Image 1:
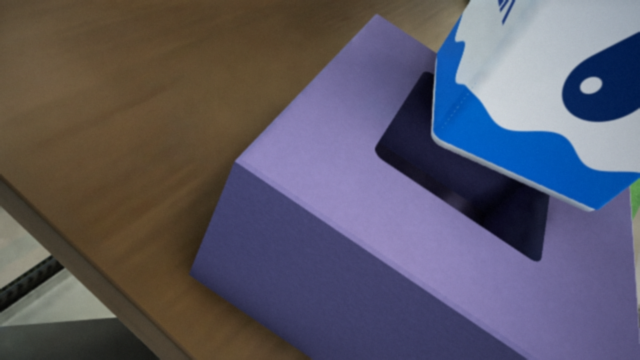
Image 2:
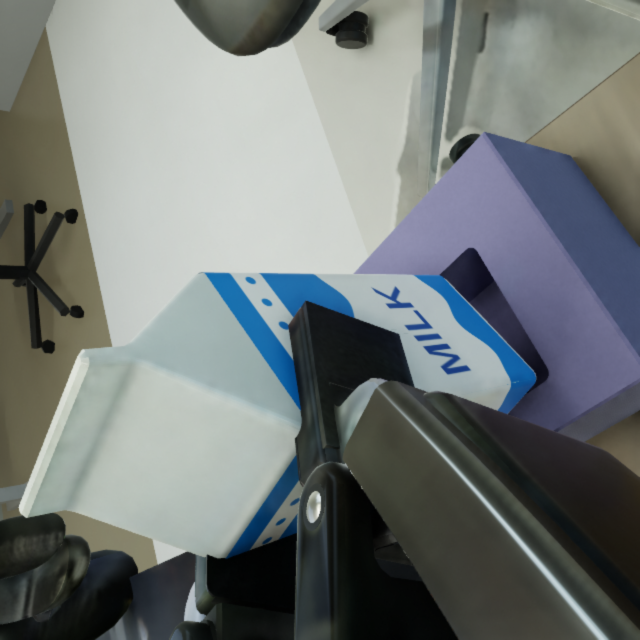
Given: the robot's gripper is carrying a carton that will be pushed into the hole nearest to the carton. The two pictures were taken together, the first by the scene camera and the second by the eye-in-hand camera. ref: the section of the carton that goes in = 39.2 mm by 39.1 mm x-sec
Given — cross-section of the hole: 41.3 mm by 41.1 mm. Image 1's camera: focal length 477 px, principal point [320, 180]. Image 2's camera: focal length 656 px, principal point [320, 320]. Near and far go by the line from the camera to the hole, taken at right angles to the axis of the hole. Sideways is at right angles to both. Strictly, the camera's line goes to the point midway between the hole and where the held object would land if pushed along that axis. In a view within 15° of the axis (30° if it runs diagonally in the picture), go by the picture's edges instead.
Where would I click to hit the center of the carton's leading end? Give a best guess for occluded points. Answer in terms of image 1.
[501, 130]
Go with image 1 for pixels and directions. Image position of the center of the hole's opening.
[474, 153]
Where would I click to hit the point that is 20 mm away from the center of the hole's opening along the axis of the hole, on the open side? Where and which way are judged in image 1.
[534, 92]
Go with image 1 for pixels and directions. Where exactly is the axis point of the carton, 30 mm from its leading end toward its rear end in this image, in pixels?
[598, 18]
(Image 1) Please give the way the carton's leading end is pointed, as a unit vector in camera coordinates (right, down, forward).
[-0.36, 0.64, 0.68]
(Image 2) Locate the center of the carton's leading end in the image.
[450, 373]
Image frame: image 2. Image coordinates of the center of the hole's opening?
[457, 350]
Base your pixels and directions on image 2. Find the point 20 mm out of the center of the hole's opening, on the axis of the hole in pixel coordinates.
[408, 354]
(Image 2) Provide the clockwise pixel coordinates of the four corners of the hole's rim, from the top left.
[381, 329], [472, 243], [554, 376], [443, 451]
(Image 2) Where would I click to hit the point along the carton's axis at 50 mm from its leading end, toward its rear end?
[315, 396]
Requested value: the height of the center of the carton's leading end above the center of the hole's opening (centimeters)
0.55 cm
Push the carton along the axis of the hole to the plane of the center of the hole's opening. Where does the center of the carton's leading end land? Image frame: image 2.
[462, 372]
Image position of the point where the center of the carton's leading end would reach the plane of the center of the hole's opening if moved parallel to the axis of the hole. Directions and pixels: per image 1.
[486, 145]
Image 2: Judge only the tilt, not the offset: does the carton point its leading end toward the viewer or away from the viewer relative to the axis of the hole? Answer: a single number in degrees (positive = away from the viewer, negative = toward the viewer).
3
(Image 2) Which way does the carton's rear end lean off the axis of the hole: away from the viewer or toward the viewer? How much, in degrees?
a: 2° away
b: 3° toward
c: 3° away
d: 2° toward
b
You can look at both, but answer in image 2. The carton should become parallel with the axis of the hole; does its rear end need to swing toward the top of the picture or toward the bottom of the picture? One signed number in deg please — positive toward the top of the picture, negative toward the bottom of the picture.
1
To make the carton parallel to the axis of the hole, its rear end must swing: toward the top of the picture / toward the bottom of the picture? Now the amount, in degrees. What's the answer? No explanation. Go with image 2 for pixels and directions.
up, 1°
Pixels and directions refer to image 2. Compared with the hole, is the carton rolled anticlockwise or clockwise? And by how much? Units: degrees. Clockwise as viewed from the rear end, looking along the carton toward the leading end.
anticlockwise, 13°
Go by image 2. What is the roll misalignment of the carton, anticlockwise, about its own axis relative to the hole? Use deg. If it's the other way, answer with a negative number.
13
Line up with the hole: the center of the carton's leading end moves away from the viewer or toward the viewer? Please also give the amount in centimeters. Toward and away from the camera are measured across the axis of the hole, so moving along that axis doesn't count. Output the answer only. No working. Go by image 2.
away, 0.09 cm
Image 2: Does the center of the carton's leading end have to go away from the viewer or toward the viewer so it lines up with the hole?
away
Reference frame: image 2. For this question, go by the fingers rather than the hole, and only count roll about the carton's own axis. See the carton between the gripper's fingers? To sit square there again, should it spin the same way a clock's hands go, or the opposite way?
It should spin the same way as a clock's hands, by 4°.
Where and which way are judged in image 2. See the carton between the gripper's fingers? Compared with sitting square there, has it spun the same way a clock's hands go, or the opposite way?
It has spun the opposite way to a clock's hands, by 4°.
